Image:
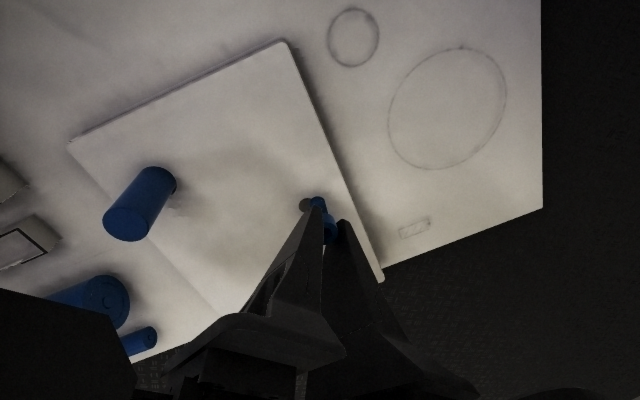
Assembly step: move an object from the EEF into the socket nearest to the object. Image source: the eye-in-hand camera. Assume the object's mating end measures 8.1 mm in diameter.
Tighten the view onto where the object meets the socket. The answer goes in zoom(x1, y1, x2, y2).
zoom(250, 140, 350, 240)
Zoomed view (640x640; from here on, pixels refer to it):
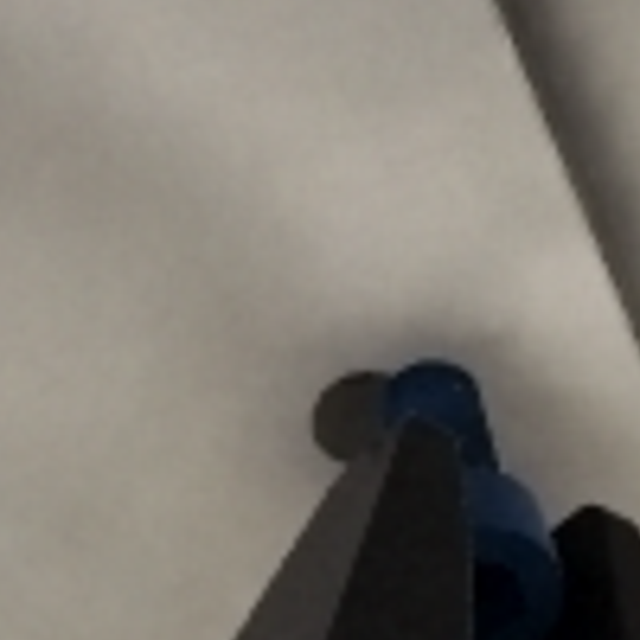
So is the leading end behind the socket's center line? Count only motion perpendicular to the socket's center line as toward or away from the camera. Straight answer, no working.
No
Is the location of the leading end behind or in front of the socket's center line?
In front
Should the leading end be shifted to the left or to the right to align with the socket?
Left
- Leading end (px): [429, 400]
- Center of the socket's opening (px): [367, 420]
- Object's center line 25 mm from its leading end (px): [469, 576]
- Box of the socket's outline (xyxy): [312, 374, 421, 466]
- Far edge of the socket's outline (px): [376, 466]
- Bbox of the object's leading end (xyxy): [379, 356, 479, 443]
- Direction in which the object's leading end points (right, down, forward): [-0.12, -0.49, 0.86]
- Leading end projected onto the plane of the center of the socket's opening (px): [428, 391]
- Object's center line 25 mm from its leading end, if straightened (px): [468, 584]
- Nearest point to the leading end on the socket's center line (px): [368, 429]
